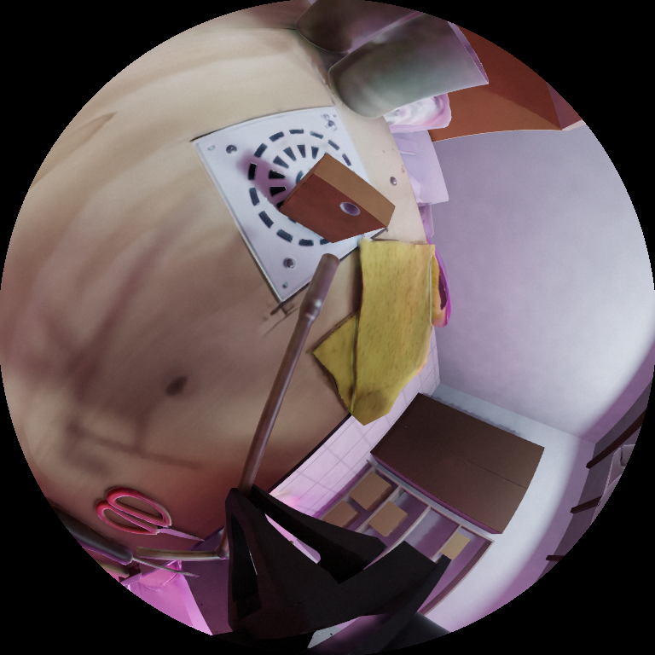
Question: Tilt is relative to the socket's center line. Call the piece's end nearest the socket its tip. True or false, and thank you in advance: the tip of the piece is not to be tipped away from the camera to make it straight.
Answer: True
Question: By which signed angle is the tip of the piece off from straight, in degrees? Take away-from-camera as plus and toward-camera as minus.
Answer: +10°
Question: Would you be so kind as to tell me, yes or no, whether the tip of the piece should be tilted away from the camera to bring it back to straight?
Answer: No
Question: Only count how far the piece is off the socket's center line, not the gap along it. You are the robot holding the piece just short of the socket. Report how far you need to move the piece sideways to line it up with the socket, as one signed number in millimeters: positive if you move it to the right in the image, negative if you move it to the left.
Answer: -2.4 mm
